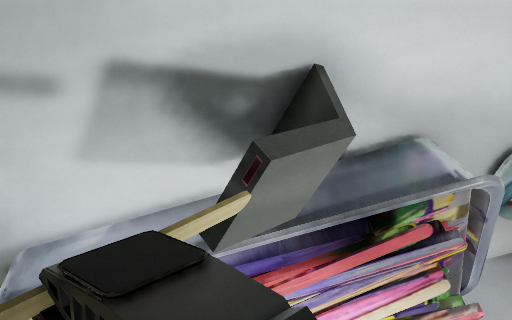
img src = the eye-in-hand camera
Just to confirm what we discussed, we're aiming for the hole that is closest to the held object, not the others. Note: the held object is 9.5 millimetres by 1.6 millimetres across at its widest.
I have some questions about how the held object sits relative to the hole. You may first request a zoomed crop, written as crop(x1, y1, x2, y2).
crop(110, 90, 310, 290)
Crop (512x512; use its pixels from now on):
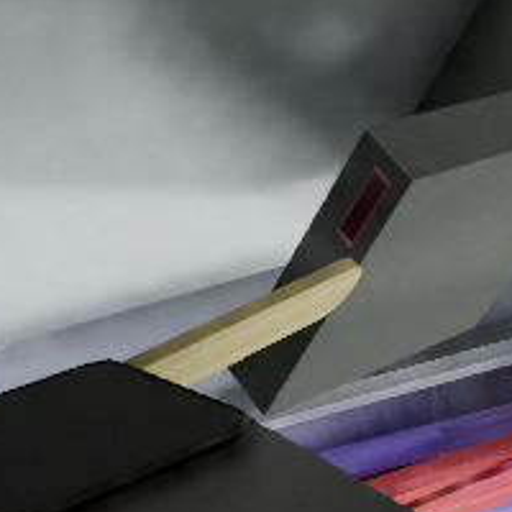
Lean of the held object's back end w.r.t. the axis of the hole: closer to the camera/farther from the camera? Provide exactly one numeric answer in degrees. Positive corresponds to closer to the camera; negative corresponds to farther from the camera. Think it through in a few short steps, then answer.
If it were straight, the held object would be seen about 47° from end-on
It's seen about 45° from end-on
Its back end leans 47 - 45 = 2° closer to the camera, so its leading end points farther from the camera
Answer: 2
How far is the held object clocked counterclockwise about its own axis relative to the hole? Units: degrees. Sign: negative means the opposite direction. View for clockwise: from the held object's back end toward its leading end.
-1
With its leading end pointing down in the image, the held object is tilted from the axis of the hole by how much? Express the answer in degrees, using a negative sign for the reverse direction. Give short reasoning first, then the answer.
Leading end at (351, 279)
20 mm back along its center line: (233, 337)
If it were straight, that would be at (224, 325)
The difference has a component of 13.5 px down in the image
At about 9.27 px/mm, that's 13.5 / 9.27 = 1.5 mm
Its back end leans asin(1.5 / 20) = 4° that way, so its leading end points up in the image
Answer: -4
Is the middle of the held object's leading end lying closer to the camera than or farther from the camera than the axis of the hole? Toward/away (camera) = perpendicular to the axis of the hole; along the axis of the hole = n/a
closer
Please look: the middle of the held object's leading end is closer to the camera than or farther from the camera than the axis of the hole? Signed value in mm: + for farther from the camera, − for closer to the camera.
-2.5
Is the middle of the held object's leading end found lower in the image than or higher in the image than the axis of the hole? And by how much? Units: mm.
lower, 7.8 mm
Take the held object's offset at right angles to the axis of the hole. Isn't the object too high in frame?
No
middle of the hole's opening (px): (362, 207)
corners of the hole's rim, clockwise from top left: (374, 171), (387, 185), (351, 242), (339, 228)
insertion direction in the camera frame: [0.68, -0.20, 0.71]
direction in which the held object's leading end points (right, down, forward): [0.62, -0.26, 0.74]
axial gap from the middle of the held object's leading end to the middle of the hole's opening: 8.1 mm
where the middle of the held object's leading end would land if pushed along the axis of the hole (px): (396, 263)
